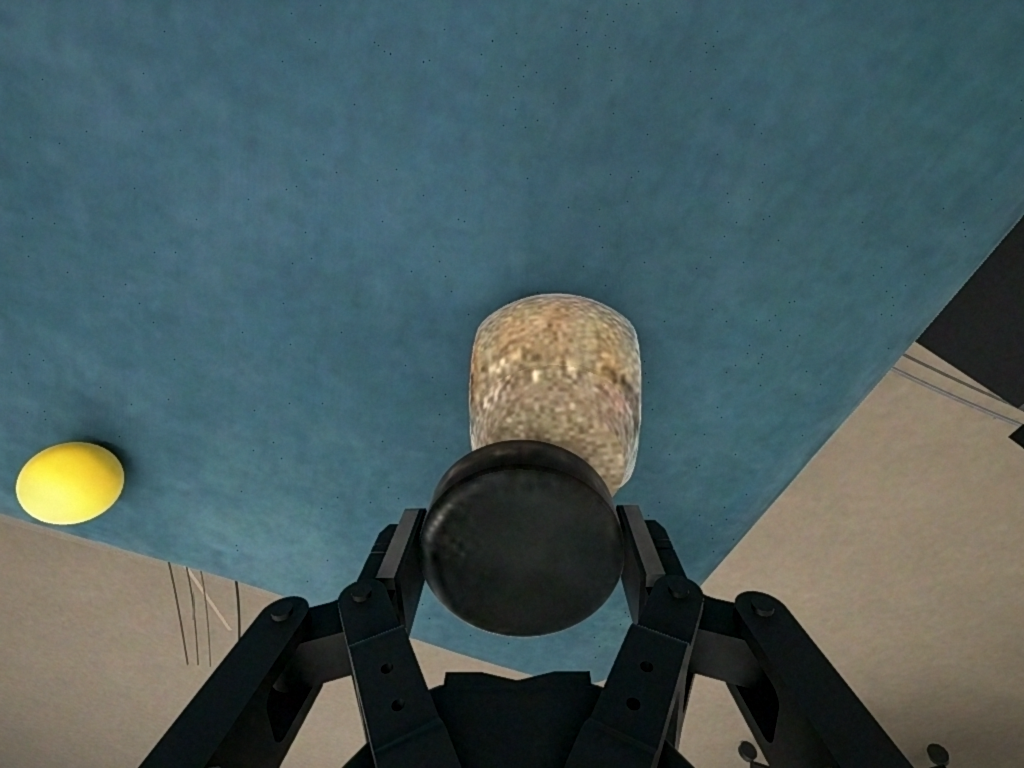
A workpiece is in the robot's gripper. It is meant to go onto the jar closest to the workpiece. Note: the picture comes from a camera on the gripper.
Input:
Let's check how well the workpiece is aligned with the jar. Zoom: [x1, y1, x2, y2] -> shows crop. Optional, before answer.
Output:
[370, 250, 720, 600]
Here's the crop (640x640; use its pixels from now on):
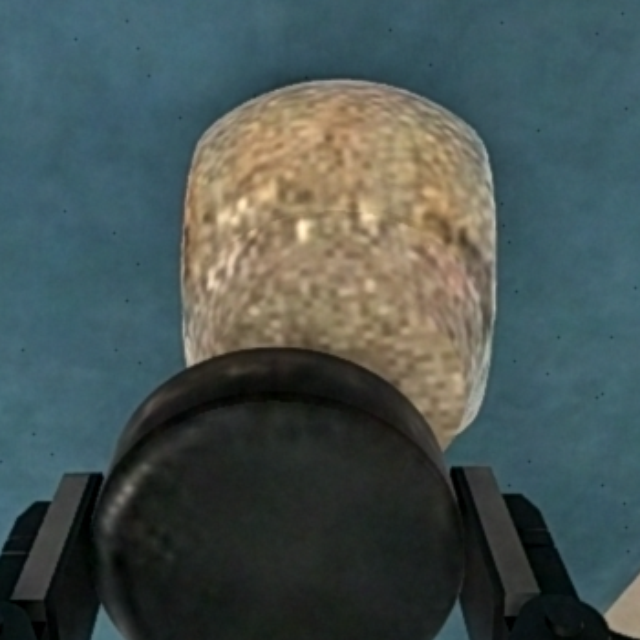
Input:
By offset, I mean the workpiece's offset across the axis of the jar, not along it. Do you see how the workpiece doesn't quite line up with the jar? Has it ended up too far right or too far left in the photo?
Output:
It's ended up too far left.
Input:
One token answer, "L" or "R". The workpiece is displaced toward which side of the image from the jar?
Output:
L
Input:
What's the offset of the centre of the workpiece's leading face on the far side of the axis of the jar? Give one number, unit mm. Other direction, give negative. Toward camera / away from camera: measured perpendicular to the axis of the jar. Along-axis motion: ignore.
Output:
+8.0
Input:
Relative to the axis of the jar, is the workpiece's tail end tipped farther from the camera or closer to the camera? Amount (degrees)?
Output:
Closer, 9 degrees
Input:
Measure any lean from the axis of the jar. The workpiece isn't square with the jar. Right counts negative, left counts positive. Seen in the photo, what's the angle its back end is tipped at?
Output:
-3°
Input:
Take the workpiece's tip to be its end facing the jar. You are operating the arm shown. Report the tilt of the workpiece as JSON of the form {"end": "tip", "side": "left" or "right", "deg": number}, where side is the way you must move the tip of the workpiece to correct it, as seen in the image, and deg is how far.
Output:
{"end": "tip", "side": "right", "deg": 3}
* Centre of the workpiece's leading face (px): (277, 500)
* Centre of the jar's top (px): (334, 397)
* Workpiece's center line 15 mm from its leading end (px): (276, 551)
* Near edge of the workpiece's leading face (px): (283, 345)
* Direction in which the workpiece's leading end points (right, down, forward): [0.03, -0.33, 0.94]
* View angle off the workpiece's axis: 35 degrees
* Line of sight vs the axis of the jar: 38 degrees
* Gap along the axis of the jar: 22.2 mm
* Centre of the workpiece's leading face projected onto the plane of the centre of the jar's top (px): (284, 424)
